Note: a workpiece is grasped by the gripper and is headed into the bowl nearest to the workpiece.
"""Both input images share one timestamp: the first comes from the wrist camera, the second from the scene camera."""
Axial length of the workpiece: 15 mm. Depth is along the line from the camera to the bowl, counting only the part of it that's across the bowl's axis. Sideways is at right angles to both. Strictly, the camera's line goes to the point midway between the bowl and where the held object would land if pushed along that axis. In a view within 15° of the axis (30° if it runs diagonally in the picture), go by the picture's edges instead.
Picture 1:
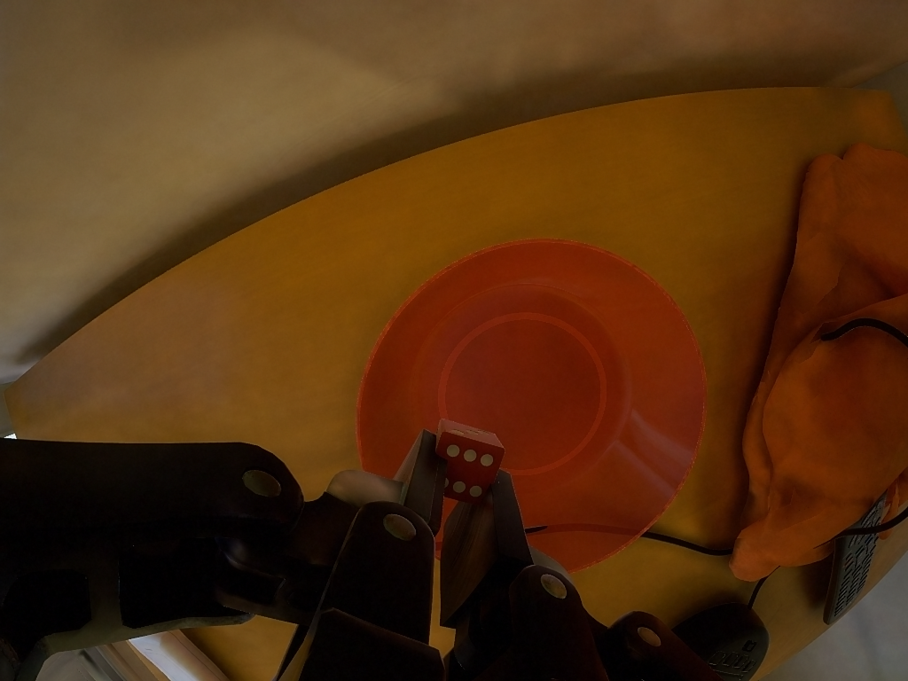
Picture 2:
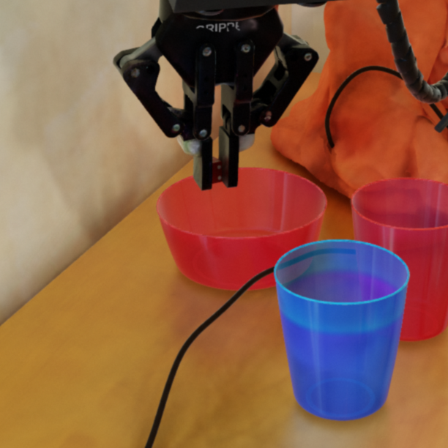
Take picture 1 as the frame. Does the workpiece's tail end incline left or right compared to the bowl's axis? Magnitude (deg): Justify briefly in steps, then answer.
Leading end at (459, 452)
10 mm back along its center line: (462, 464)
If it were straight, that would be at (460, 468)
The difference has a component of 3.7 px right
At about 4.39 px/mm, that's 3.7 / 4.39 = 0.8 mm
Its tail end leans asin(0.8 / 10) = 5° that way, so its leading end points left
Answer: Right, 5°

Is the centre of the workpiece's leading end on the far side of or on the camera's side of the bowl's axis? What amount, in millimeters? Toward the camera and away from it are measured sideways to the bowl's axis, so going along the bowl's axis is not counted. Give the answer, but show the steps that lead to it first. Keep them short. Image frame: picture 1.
Picture 1: leading end at (459, 452), bowl at (546, 430)
Picture 2: leading end at (210, 180), bowl at (241, 202)
Let g be the gap along the axis, d the offset away from picture 1's camera, and s the offset to the right in picture 1
s ≈ -24.9 mm
In picture 1 it looks -7.9 mm out along the axis: 0.38 g + 0.89 d + 0.23 s = -7.9
In picture 2 it looks 15.0 mm out along the axis: 0.91 g - 0.15 d + 0.39 s = 15.0
Solving: g = 25.0 mm, d = -13.1 mm
Answer: Camera's side, 13.1 mm

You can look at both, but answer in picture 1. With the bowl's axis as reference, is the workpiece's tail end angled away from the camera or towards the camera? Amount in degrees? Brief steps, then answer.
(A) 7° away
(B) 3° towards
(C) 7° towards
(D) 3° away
If it were straight, the workpiece would be seen about 21° from end-on
It's seen about 18° from end-on
Its tail end leans 21 - 18 = 3° towards the camera, so its leading end points away from the camera
Answer: B
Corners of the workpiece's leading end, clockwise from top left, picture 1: (440, 417), (496, 433), (477, 485), (423, 470)
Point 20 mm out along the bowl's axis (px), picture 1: (562, 452)
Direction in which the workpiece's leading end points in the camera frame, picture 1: [-0.06, -0.02, 1.00]
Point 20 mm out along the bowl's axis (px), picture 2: (241, 176)
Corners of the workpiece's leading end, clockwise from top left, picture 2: (195, 180), (214, 176), (224, 181), (205, 185)
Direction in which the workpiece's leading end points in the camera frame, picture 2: [0.02, 0.95, 0.31]
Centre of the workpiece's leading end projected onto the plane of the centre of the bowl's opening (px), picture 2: (211, 214)
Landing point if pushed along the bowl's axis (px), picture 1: (458, 422)

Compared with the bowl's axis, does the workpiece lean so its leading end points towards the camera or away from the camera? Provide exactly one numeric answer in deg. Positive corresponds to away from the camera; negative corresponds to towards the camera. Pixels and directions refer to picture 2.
-6

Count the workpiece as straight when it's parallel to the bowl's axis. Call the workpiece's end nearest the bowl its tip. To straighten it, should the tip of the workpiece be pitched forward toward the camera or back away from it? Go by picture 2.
The tip should be pitched back away from the camera.
